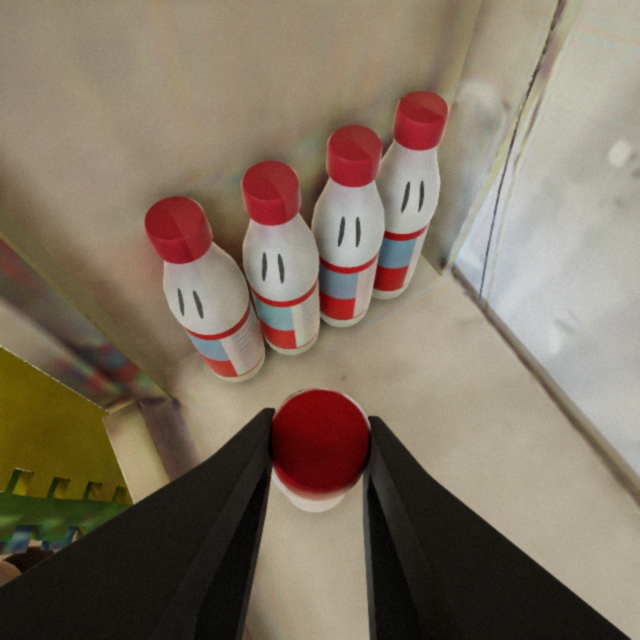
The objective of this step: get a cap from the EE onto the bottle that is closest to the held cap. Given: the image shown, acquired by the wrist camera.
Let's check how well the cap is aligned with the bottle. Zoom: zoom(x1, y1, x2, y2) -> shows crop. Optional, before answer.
zoom(190, 350, 480, 640)
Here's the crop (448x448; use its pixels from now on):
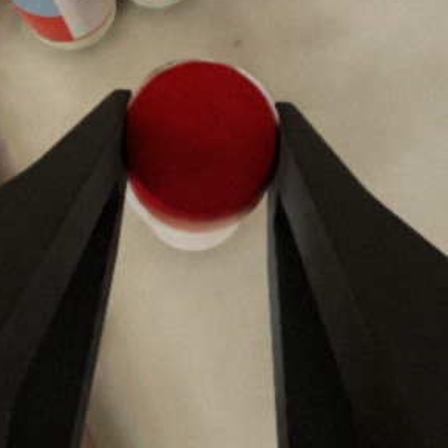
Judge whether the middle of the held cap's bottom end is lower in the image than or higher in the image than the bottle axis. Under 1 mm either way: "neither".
lower
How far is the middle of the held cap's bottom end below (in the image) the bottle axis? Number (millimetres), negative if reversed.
12.7
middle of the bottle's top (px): [185, 109]
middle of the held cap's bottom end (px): [199, 152]
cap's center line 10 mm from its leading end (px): [200, 140]
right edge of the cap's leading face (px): [274, 152]
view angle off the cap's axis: 10°
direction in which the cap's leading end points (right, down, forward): [-0.02, 0.45, 0.89]
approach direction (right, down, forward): [0.00, 0.45, 0.89]
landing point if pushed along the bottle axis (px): [200, 173]
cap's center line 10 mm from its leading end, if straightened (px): [199, 140]
